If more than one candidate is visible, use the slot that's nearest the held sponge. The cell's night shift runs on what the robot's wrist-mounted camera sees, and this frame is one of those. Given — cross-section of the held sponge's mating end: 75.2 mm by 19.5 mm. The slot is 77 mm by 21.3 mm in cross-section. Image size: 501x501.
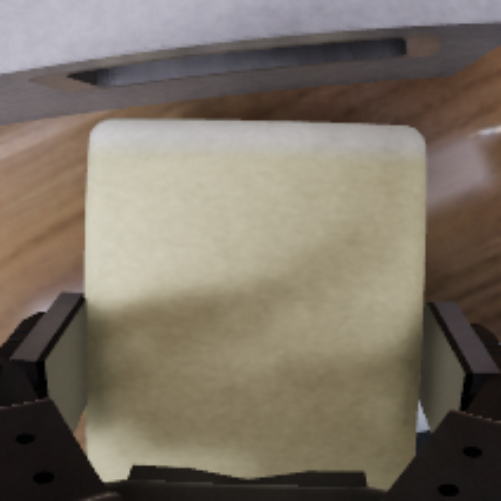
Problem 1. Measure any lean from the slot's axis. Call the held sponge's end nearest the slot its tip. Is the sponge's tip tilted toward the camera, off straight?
No.
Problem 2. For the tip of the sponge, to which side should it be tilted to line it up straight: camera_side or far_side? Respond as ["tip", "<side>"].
["tip", "camera_side"]
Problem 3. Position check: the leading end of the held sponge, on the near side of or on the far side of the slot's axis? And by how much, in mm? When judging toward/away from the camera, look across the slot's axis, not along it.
Can't tell exactly from this view: probably between 7.0 mm to the near side and 4.0 mm to the far side. A closer look or another angle would help.
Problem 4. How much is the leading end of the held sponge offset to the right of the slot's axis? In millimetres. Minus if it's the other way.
3.1
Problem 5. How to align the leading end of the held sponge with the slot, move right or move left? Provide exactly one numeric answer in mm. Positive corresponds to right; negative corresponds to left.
-3.1
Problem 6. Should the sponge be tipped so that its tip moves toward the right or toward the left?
Its tip should move toward the left.
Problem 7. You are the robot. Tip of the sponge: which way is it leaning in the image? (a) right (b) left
a
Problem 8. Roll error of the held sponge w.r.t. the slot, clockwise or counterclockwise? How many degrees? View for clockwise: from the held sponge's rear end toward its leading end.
0 degrees
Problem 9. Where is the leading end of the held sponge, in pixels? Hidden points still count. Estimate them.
(264, 124)
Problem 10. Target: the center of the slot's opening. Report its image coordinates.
(243, 61)
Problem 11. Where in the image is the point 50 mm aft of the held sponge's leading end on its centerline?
(258, 352)
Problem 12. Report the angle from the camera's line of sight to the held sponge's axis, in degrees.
79 degrees
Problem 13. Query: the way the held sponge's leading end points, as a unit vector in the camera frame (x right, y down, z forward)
[0.02, -1.00, 0.02]
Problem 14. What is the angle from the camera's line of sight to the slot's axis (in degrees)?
78 degrees
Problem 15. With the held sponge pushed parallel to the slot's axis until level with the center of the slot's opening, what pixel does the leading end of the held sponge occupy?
(257, 59)
